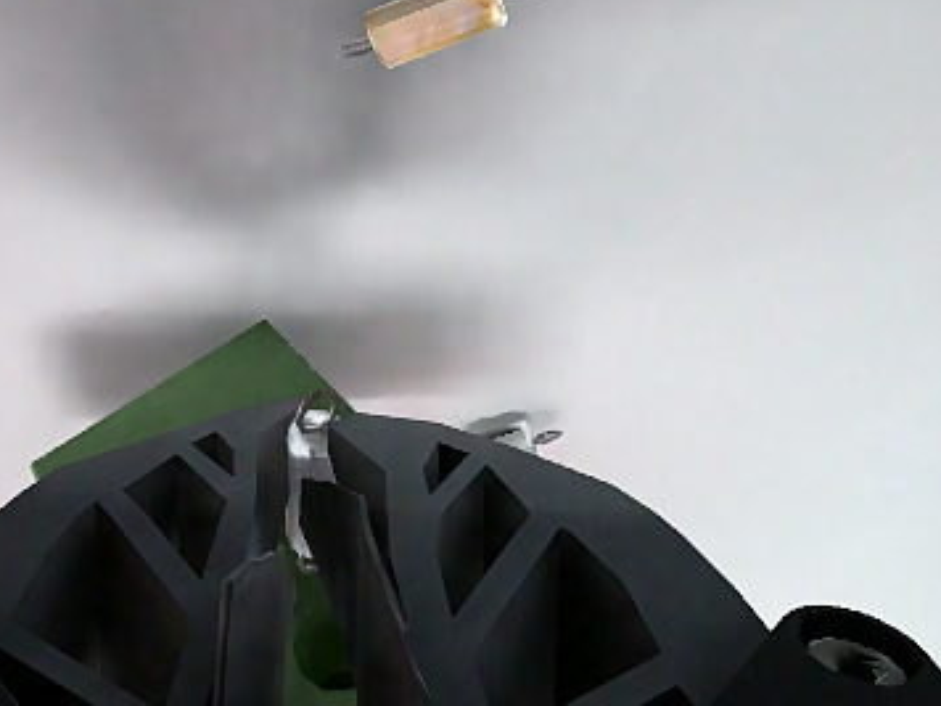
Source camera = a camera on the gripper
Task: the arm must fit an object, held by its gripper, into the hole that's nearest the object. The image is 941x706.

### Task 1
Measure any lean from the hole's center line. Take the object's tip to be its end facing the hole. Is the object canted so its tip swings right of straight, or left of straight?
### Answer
Left
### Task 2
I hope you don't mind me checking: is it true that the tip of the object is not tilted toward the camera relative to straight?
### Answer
No
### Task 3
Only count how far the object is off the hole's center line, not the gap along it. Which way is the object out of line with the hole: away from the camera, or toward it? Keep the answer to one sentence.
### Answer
It is out of line away from the camera.
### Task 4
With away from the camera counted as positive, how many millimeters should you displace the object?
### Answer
-8 mm
